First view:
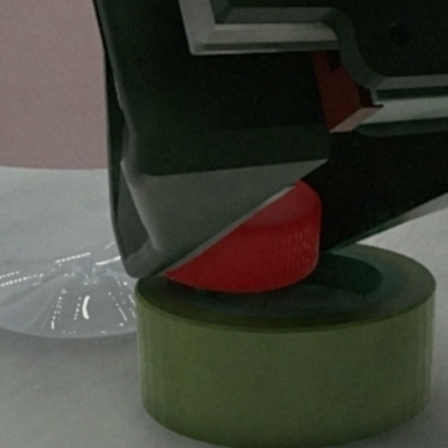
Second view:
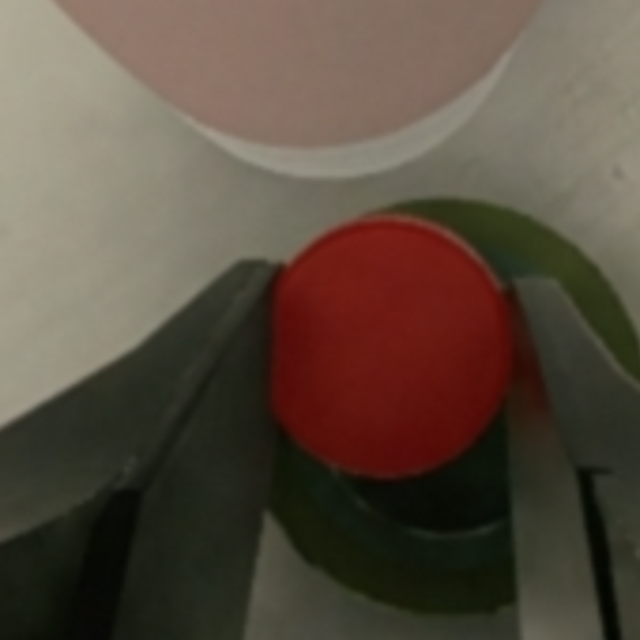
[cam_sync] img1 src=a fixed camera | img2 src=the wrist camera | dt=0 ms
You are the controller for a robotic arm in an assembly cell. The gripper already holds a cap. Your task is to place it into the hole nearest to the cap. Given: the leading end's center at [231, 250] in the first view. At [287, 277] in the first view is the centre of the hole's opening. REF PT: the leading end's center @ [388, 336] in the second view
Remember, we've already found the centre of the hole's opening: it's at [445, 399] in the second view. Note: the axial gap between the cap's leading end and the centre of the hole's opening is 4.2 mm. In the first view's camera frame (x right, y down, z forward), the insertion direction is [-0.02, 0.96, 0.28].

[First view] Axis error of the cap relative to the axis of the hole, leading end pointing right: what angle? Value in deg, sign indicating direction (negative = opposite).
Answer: -5
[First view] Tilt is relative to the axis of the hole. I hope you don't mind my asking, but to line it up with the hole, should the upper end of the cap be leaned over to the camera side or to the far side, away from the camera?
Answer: Far side
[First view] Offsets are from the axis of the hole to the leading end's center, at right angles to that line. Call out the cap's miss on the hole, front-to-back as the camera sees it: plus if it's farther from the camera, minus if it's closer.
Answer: +3.7 mm
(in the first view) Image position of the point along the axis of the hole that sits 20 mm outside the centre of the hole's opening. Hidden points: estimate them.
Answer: [286, 168]
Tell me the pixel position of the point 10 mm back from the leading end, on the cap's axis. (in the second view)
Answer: [384, 347]
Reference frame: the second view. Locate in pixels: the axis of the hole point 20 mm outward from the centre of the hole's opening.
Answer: [444, 395]
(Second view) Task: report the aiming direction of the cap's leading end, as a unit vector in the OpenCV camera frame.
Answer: [0.03, 0.05, 1.00]
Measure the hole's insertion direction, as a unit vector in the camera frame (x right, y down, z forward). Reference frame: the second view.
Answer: [0.03, 0.25, 0.97]
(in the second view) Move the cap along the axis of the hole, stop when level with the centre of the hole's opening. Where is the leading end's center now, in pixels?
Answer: [390, 338]
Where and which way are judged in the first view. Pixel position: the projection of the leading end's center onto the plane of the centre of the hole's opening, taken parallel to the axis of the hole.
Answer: [231, 272]
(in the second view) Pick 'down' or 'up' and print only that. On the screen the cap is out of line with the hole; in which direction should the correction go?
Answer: down
